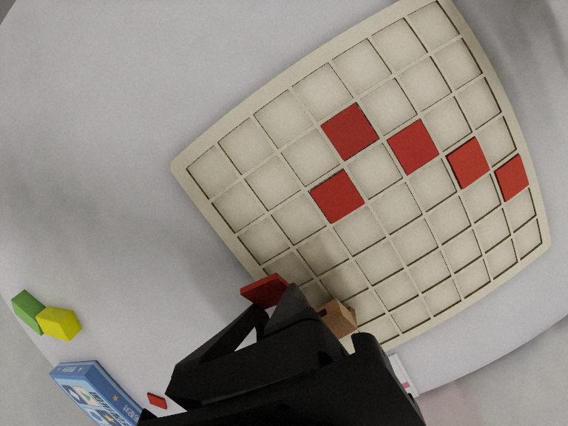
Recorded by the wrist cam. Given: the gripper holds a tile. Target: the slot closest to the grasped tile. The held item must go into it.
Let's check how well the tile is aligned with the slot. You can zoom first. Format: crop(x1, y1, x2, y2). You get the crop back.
crop(230, 230, 360, 360)
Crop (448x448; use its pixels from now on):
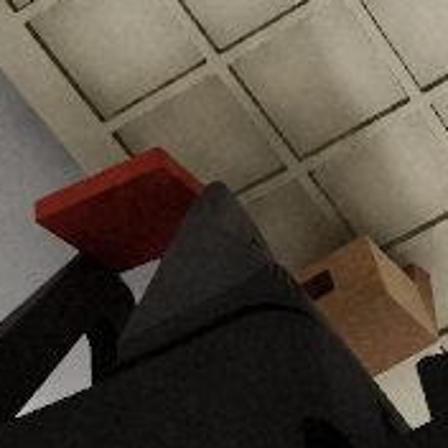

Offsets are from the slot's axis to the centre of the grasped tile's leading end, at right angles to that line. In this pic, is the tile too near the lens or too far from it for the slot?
Too far

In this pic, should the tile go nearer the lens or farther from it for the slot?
Nearer

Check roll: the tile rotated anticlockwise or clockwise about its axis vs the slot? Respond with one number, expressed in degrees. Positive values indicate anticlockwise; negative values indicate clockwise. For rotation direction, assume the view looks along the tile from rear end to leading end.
-6.9

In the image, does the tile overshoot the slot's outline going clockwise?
Yes.

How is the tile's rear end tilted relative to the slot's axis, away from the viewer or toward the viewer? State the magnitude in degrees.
toward, 9.0°

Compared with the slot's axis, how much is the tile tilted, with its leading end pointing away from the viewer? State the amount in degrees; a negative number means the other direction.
9.0

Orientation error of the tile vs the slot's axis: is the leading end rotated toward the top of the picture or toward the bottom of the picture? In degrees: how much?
up, 1.4°

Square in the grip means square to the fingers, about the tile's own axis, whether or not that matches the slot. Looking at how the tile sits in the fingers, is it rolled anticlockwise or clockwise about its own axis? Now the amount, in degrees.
clockwise, 5.6°
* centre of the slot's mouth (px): [274, 311]
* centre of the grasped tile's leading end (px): [173, 242]
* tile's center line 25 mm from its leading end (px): [97, 186]
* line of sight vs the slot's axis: 41.1°
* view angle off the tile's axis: 39.2°
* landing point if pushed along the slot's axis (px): [254, 306]
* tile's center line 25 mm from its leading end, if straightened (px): [87, 173]
